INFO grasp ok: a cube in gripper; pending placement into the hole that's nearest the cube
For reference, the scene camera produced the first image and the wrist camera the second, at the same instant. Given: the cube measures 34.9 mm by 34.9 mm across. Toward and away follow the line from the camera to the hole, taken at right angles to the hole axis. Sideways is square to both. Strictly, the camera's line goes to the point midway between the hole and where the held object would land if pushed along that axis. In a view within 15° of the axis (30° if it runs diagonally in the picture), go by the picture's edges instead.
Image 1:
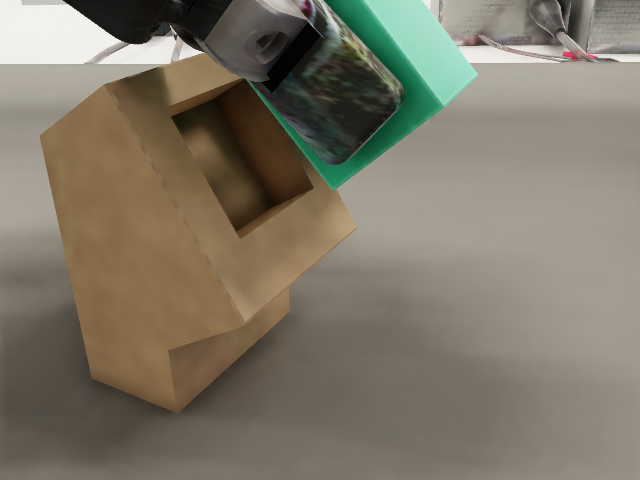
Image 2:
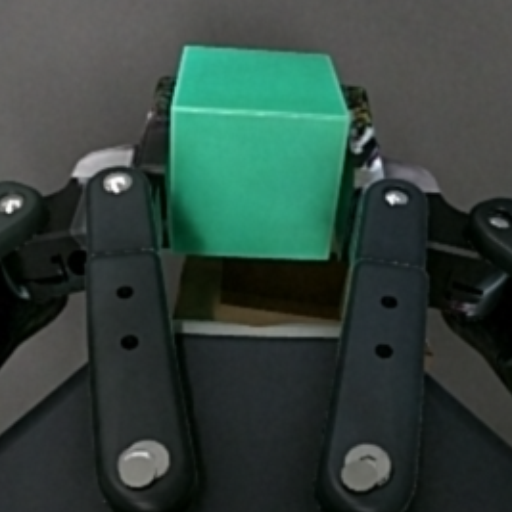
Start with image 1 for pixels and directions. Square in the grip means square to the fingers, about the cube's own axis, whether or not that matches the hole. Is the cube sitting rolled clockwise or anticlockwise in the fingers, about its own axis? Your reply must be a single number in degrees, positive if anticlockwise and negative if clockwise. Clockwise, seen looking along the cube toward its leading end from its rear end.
+2
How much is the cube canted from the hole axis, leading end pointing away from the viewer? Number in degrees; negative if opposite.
-7
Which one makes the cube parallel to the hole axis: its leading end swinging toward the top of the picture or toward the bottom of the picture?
Up
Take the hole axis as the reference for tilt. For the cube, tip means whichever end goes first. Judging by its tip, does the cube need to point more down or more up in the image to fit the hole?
up
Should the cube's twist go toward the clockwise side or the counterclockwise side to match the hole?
clockwise
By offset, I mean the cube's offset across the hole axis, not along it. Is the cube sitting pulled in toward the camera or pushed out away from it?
Pushed out away from the camera, 14.0 mm.
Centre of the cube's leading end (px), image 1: (316, 116)
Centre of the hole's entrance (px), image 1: (246, 151)
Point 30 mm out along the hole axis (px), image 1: (332, 104)
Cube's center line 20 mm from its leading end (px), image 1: (372, 69)
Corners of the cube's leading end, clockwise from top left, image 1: (242, 76), (303, 51), (379, 150), (332, 192)
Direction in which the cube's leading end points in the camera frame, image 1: [-0.68, 0.48, 0.55]
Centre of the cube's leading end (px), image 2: (248, 213)
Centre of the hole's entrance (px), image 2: (293, 277)
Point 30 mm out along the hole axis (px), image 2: (319, 165)
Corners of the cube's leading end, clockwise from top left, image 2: (180, 172), (313, 179), (329, 261), (169, 254)
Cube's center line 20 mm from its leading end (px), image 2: (254, 139)
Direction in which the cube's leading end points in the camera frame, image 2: [-0.10, 0.89, 0.44]
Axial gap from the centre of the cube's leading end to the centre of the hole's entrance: 1.49 cm
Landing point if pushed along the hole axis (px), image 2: (237, 267)
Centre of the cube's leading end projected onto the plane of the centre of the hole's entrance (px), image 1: (277, 138)
